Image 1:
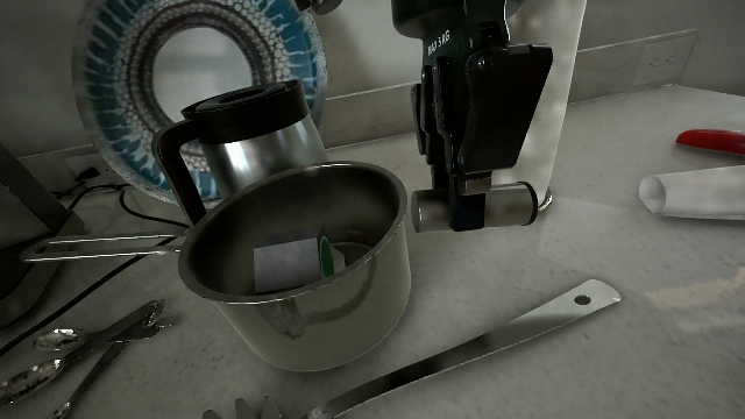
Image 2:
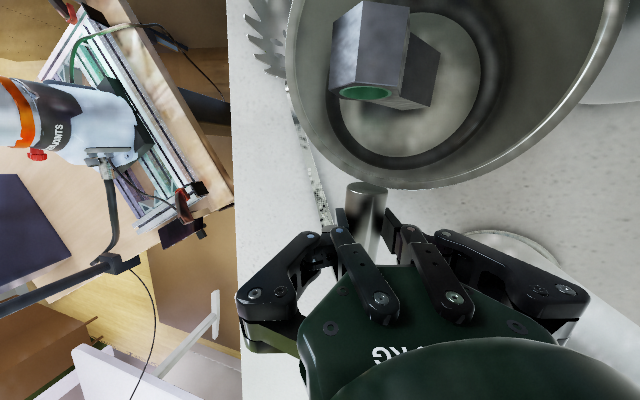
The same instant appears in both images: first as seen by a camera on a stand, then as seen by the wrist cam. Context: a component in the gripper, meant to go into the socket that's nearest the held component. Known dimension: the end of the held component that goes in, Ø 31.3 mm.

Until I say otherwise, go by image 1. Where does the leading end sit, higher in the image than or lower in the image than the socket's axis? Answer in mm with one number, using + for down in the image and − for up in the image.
-25.6

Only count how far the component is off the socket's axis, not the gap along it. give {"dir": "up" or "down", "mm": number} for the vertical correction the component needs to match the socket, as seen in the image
{"dir": "down", "mm": 25.6}

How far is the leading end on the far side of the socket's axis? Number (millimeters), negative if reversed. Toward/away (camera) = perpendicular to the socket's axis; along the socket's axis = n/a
-5.8

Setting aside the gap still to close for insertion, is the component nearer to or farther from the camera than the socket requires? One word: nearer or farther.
nearer

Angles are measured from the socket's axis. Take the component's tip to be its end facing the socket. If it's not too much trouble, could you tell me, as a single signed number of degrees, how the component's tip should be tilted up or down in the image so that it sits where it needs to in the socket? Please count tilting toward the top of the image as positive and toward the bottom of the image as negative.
-5.4°

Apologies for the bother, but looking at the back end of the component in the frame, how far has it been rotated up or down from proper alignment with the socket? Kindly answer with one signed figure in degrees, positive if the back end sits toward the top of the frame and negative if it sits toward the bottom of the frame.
-5.4°

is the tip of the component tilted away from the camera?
no

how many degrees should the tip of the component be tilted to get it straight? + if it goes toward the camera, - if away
-4.0°
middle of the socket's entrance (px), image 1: (328, 262)
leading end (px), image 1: (414, 212)
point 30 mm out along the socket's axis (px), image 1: (367, 255)
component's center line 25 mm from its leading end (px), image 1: (448, 209)
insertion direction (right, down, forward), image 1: [-0.98, 0.18, 0.04]
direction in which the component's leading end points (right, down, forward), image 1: [-1.00, 0.08, -0.02]
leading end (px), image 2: (367, 187)
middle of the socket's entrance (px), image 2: (364, 93)
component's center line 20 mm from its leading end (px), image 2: (364, 211)
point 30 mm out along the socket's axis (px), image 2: (360, 133)
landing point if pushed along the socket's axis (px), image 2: (380, 84)
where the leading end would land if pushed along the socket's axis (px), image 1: (320, 228)
